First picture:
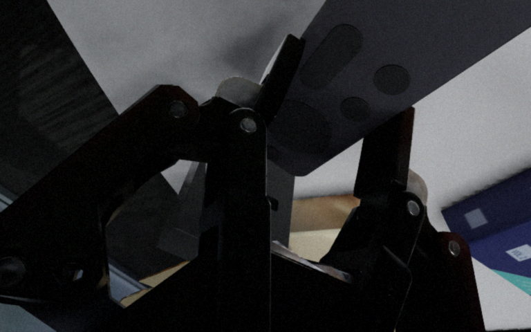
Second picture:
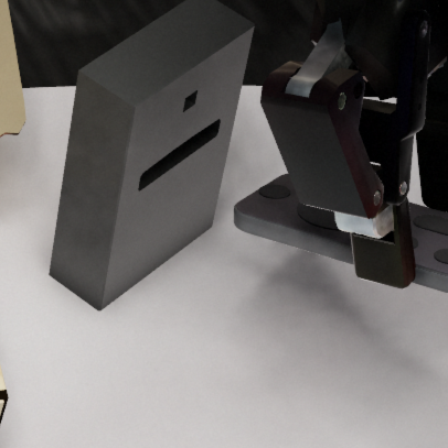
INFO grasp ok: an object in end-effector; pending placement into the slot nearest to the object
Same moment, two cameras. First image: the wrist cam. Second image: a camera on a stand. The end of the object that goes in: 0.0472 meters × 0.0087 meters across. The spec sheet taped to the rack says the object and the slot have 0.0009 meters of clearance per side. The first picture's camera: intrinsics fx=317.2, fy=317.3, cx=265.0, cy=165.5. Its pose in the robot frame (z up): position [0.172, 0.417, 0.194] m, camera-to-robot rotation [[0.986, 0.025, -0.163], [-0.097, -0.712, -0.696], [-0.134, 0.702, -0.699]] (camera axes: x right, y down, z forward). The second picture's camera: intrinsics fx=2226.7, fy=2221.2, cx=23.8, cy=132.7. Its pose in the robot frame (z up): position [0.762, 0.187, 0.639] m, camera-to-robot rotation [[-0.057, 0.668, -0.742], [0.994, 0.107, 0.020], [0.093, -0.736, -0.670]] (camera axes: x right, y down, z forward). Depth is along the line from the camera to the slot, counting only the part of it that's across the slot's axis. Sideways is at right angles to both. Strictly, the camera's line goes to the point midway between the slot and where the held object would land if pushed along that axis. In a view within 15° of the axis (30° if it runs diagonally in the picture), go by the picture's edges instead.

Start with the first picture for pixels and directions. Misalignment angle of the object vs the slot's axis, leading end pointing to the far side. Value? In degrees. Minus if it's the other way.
17
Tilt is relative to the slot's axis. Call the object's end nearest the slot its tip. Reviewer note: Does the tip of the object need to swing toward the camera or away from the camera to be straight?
The tip needs to swing 17° toward the camera.
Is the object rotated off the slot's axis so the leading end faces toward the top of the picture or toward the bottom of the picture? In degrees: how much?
1° up
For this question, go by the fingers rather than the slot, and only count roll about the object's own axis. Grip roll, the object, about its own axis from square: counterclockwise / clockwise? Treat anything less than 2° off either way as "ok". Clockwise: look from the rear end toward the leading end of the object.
clockwise
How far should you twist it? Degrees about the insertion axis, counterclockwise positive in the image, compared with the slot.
+11
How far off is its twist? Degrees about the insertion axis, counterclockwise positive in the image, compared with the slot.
-11
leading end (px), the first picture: (268, 153)
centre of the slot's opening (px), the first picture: (247, 190)
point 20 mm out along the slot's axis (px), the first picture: (264, 174)
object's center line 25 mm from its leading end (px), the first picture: (289, 134)
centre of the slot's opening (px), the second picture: (180, 153)
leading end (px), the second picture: (256, 196)
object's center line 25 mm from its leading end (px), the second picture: (313, 213)
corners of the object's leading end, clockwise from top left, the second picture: (230, 204), (283, 171), (282, 189), (229, 223)
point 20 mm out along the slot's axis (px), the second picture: (220, 180)
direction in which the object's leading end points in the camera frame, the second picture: [-0.80, -0.23, 0.56]
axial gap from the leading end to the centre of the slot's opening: 33.6 mm
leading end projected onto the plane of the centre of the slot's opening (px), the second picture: (189, 152)
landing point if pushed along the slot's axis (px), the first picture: (239, 182)
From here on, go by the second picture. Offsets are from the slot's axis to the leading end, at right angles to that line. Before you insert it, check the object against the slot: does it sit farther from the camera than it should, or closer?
Farther
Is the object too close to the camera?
No.
